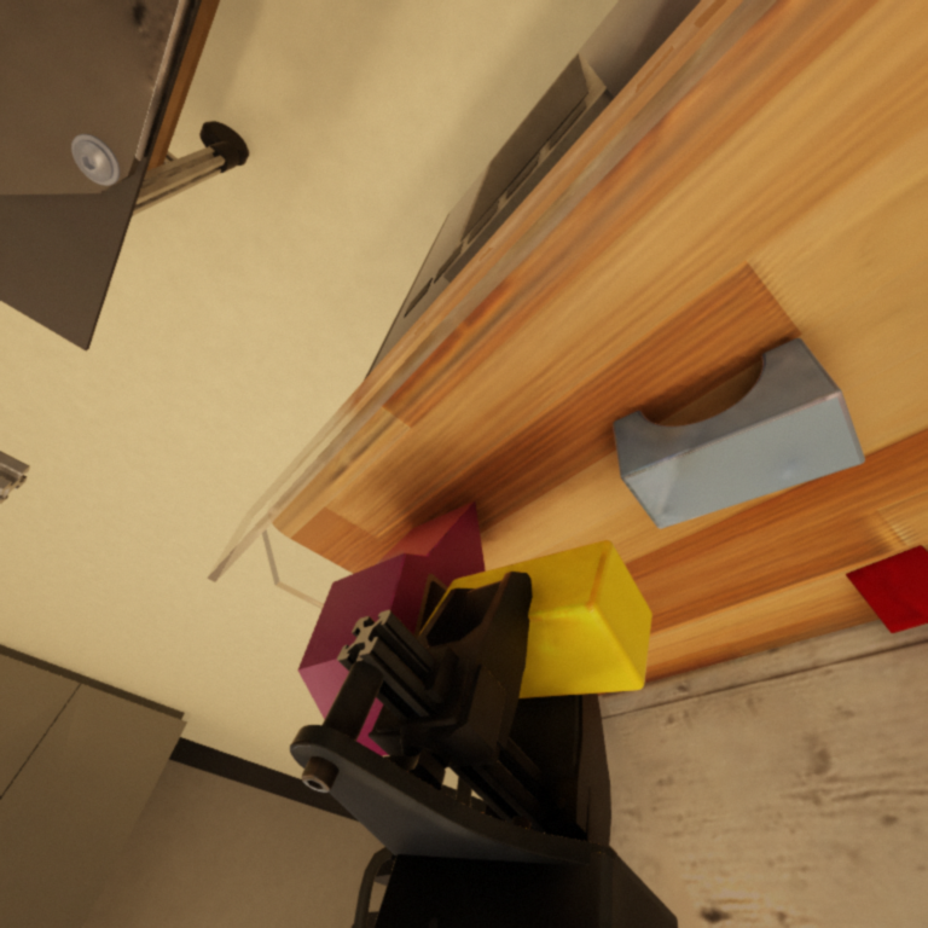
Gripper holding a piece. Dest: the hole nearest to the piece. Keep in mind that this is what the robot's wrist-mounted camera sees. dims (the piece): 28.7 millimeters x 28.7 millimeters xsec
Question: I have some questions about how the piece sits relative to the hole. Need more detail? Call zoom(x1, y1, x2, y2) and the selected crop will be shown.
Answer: zoom(350, 440, 690, 780)
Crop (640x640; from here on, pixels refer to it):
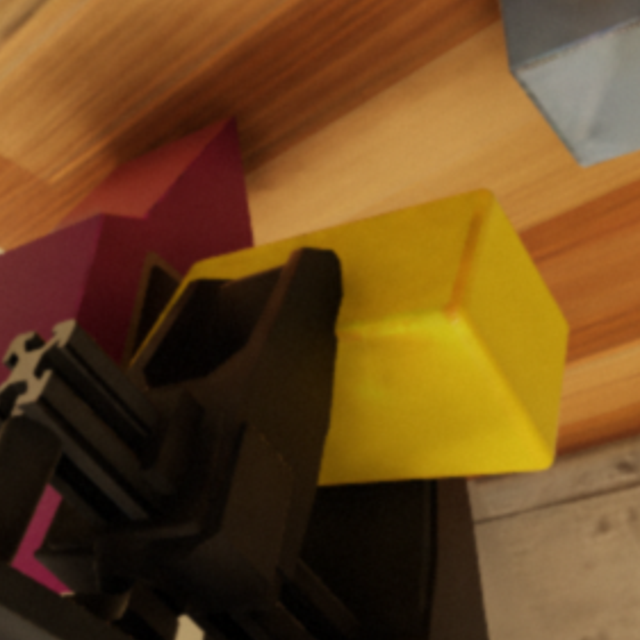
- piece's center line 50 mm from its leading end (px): [455, 329]
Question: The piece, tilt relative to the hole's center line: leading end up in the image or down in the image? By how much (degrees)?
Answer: up, 4°
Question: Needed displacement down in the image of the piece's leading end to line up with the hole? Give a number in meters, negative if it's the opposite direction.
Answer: 0.0002
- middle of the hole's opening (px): [191, 376]
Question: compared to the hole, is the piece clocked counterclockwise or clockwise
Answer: clockwise
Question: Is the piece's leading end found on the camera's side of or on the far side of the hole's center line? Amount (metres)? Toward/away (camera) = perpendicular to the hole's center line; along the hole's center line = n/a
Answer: far side, 0.0001 m
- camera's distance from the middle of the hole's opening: 17.6 cm
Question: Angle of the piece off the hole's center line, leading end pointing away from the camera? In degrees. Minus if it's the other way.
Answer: 3
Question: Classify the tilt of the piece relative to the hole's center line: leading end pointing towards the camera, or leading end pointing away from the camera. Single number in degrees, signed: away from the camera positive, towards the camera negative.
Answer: 3
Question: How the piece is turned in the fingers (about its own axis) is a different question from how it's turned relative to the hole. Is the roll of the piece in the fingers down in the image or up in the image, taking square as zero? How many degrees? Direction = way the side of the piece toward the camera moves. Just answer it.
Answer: up, 8°
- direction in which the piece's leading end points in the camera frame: [-0.76, 0.33, 0.56]
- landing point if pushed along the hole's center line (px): [191, 375]
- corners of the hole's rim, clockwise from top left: [152, 261], [250, 342], [231, 497], [117, 419]
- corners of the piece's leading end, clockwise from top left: [191, 259], [268, 373], [211, 498], [120, 372]
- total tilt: 5°
